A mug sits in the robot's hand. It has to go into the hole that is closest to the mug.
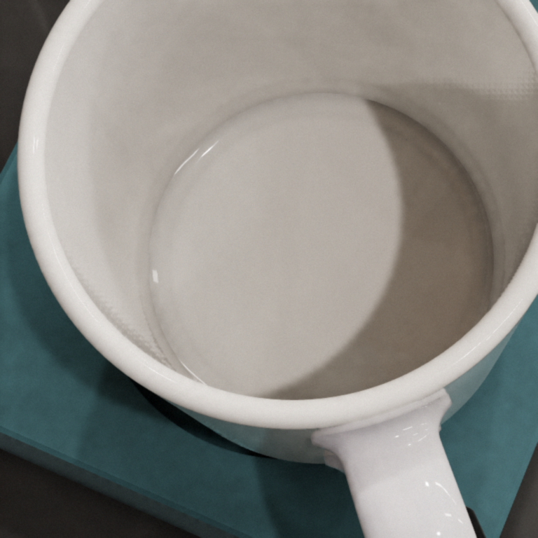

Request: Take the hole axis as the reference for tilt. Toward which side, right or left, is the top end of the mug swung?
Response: left
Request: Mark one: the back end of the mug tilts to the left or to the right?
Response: left
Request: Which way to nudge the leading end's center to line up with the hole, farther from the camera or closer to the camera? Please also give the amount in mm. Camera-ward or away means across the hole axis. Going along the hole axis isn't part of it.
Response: Farther, 3.9 mm
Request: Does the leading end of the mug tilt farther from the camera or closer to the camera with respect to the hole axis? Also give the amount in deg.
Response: Farther, 7°
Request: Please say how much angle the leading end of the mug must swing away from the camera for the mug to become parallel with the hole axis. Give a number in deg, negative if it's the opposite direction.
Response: -7
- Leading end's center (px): (322, 268)
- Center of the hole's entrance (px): (287, 270)
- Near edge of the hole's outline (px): (294, 459)
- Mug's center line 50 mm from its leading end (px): (310, 221)
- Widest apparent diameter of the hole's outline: 382 px
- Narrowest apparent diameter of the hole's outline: 362 px
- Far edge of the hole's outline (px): (281, 94)
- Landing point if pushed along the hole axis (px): (322, 285)
